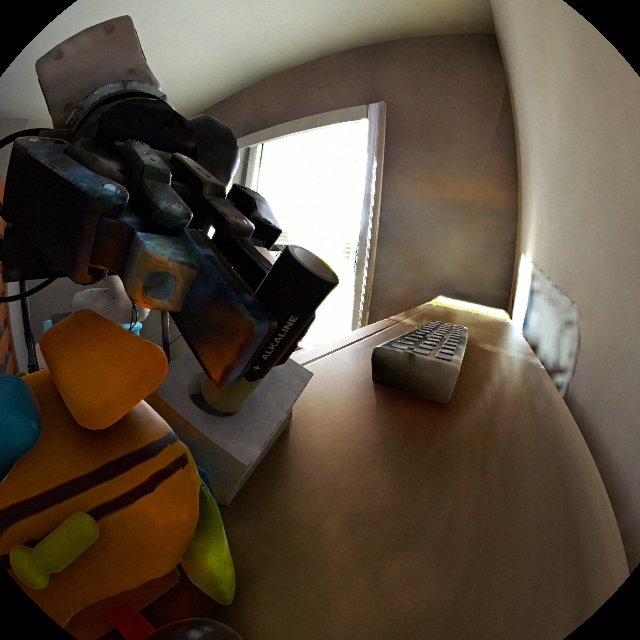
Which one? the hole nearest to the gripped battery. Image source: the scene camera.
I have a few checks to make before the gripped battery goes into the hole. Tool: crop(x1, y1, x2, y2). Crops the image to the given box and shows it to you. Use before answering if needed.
crop(110, 200, 390, 480)
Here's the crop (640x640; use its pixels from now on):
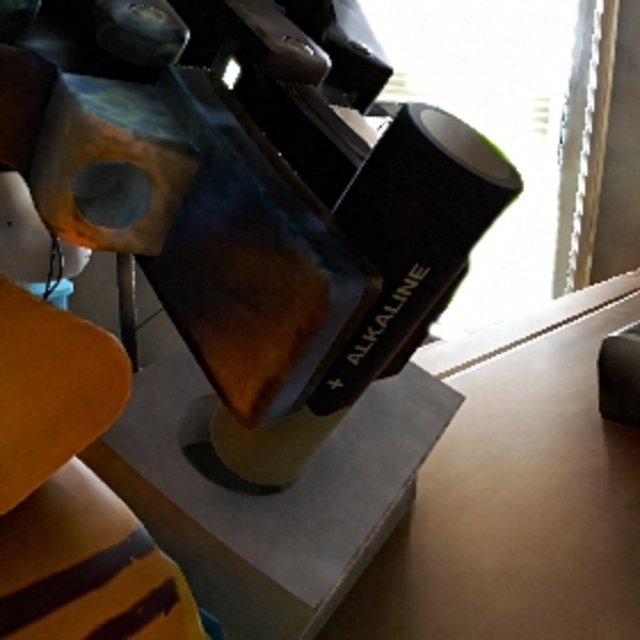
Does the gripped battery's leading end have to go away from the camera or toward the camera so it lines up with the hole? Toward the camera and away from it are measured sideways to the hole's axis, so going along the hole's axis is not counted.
Away
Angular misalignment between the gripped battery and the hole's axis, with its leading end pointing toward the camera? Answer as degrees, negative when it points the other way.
-6
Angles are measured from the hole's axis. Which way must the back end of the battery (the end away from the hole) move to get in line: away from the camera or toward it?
Away from the camera
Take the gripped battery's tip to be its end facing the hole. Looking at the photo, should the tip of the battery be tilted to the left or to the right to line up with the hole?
To the right.
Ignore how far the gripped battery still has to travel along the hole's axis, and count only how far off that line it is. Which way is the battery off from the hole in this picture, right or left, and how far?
Right, 1.8 mm
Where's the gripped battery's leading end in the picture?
(254, 446)
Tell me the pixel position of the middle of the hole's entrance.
(242, 441)
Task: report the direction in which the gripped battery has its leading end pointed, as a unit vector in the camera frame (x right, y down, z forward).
[-0.58, 0.70, 0.42]
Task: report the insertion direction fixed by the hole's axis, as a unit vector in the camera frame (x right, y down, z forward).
[-0.47, 0.81, 0.35]
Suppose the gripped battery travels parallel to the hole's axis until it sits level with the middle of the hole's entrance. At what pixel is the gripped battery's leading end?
(249, 459)
